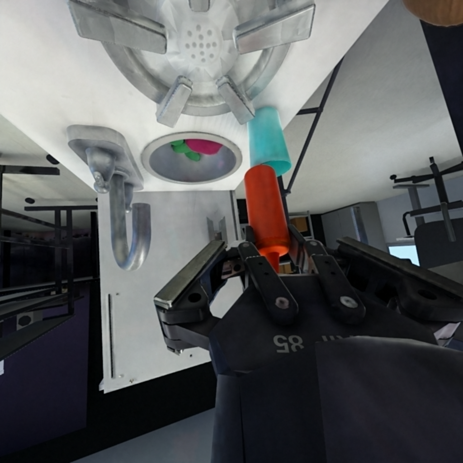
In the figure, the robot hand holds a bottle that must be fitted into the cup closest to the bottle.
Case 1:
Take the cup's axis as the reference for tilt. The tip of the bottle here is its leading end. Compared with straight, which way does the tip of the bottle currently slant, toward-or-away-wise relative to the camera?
Away from the camera
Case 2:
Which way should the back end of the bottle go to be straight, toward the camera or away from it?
Away from the camera, by 23°.
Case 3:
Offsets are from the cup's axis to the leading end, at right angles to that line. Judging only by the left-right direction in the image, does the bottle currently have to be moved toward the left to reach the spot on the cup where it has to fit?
No
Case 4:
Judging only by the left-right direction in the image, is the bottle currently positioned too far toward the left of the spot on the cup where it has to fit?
Yes
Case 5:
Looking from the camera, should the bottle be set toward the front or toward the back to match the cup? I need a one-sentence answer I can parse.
It should be set toward the back.
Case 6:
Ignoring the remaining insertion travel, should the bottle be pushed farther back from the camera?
Yes.
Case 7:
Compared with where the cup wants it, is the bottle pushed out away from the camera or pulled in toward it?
Pulled in
